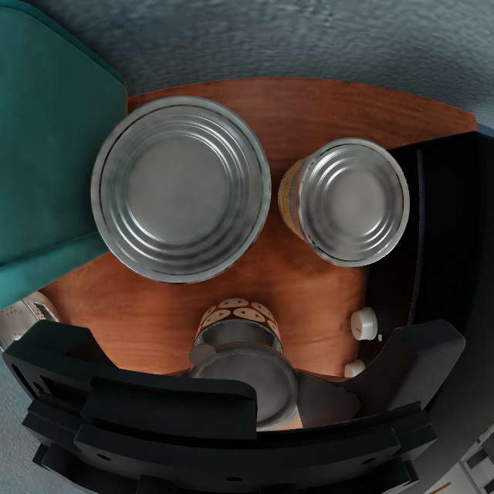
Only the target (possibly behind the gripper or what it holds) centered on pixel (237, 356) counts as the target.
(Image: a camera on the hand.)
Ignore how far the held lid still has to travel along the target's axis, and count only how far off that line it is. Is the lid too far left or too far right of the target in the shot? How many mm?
Right, 4.0 mm
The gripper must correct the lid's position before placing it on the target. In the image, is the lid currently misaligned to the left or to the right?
To the right
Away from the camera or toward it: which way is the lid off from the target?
away
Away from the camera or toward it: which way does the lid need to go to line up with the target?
toward
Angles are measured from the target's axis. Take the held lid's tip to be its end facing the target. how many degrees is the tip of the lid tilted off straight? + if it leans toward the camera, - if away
-9°
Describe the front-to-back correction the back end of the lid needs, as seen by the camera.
Leaning away from the camera
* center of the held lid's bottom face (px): (242, 386)
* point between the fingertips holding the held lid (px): (241, 374)
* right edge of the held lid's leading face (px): (296, 386)
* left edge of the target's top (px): (192, 354)
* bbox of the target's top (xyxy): [192, 318, 283, 387]
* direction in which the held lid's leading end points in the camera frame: [0.00, -0.06, 1.00]
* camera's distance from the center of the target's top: 17.1 cm
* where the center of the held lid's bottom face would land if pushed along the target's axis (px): (243, 362)
